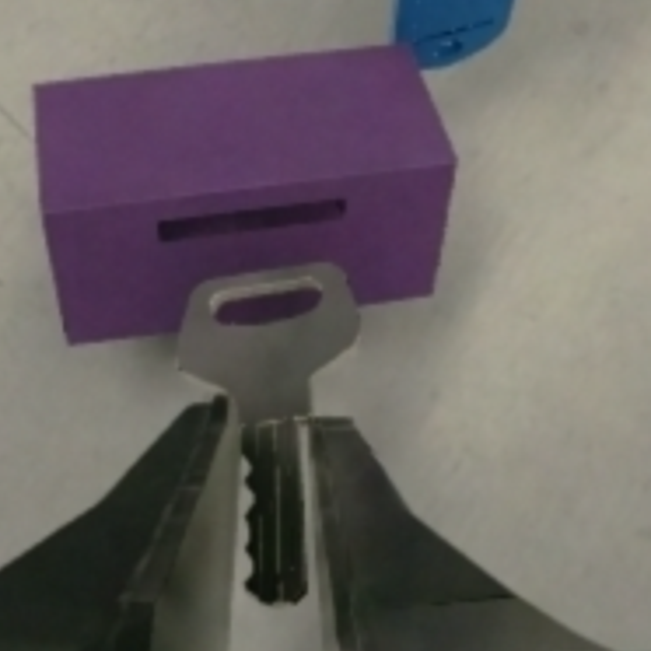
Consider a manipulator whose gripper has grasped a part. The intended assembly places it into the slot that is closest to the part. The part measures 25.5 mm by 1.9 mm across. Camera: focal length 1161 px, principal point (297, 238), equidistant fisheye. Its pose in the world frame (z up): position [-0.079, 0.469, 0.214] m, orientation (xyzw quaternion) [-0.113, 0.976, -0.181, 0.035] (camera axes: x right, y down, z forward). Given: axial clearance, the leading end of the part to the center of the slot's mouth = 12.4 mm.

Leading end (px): (267, 274)
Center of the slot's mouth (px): (252, 220)
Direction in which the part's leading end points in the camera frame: [-0.03, -0.74, 0.68]
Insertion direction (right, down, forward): [-0.20, -0.73, 0.65]
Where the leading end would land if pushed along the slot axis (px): (251, 210)
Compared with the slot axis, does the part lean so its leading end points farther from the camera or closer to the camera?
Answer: Farther
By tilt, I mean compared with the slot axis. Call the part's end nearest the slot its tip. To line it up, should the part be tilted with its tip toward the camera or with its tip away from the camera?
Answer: Tilt it 2° with its tip toward the camera.
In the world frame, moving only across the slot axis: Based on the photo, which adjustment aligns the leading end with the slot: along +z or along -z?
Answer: -z
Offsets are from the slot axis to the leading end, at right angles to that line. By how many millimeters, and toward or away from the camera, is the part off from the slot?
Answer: 2.0 mm toward the camera.
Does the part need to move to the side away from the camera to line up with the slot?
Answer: Yes
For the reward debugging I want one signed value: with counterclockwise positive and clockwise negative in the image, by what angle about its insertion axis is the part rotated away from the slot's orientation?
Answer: 13°
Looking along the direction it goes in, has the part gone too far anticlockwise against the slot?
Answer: Yes
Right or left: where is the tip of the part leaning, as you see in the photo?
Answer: right
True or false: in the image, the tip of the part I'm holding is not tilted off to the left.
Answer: True
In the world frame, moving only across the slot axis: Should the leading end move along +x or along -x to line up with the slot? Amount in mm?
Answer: 0.1 mm -x
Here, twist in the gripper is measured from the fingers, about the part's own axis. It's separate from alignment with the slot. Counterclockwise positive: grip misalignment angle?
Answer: +10°
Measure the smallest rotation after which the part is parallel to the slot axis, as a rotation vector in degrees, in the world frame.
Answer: [0, -4, 9]
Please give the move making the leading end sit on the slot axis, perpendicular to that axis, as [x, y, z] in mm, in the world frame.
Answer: [-0.1, 0.7, -1.9]
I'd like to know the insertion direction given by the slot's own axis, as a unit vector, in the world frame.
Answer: [0.41, -0.84, -0.34]
